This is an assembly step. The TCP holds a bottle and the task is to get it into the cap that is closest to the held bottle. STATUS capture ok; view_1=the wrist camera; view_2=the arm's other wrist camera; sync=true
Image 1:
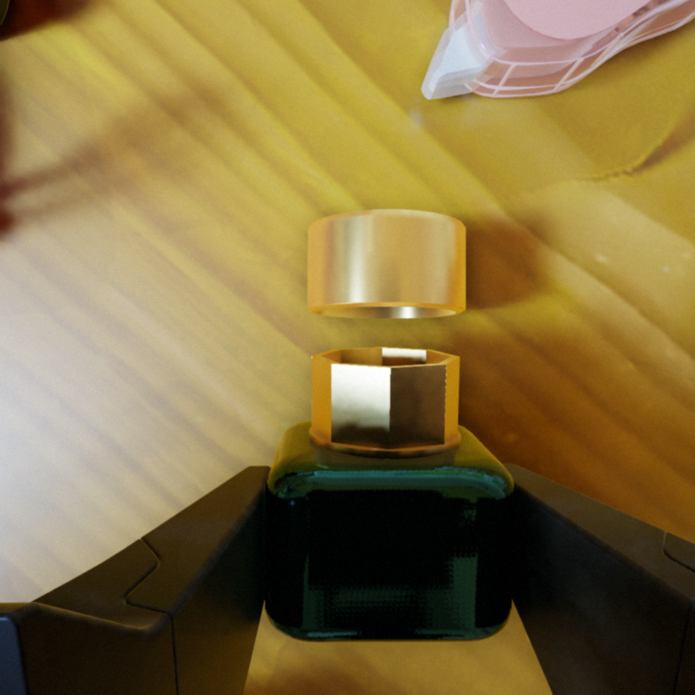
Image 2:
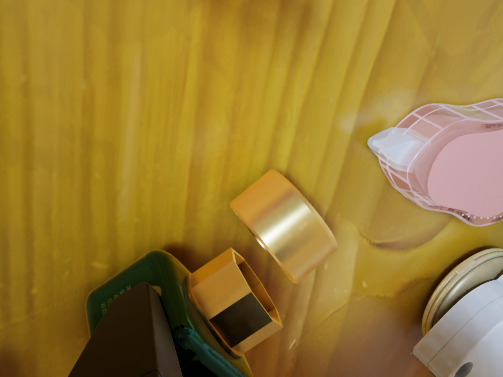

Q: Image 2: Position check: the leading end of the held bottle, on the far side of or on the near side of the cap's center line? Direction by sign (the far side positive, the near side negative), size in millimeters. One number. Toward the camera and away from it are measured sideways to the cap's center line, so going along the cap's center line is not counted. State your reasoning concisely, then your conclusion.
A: Image 2: leading end at (257, 286), cap at (261, 244)
Image 1: leading end at (385, 354), cap at (385, 313)
Let g be the gap along the axis, d the offset away from image 2's camera, and s the offset downward in image 2
s ≈ 8.3 mm
In image 2 it looks 7.9 mm out along the axis: 1.0 g + 0.02 d = 7.9
In image 1 it looks 0.0 mm across the axis (right is positive): 0.65 d + 0.76 s = 0.0
Solving: g = 8.1 mm, d = -9.7 mm
=> -9.7
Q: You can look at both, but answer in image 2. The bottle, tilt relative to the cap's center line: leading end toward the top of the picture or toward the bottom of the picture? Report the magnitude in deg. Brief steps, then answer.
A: Leading end at (257, 286)
20 mm back along its center line: (197, 327)
If it were straight, that would be at (200, 334)
The difference has a component of 7.0 px toward the top of the picture
At about 3.74 px/mm, that's 7.0 / 3.74 = 1.9 mm
Its tail end leans asin(1.9 / 20) = 5° that way, so its leading end points toward the bottom of the picture
=> Down, 5 deg
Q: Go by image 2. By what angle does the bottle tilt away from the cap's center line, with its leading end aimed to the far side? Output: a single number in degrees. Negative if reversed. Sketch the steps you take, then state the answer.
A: Leading end at (257, 286)
20 mm back along its center line: (197, 327)
If it were straight, that would be at (200, 334)
The difference has a component of 1.1 px to the far side
At about 0.65 px/mm, that's 1.1 / 0.65 = 1.7 mm
Its tail end leans asin(1.7 / 20) = 5° that way, so its leading end points to the near side
=> -5
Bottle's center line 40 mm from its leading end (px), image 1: (380, 575)
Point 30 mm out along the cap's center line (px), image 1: (385, 468)
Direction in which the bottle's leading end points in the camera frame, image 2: [0.82, -0.57, -0.02]
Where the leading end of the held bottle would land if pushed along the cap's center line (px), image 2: (280, 266)
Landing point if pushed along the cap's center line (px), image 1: (385, 307)
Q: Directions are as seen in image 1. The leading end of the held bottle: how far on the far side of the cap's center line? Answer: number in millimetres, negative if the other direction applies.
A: -12.6
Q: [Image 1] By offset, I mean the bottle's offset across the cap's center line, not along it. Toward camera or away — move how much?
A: 12.6 mm away from the camera.
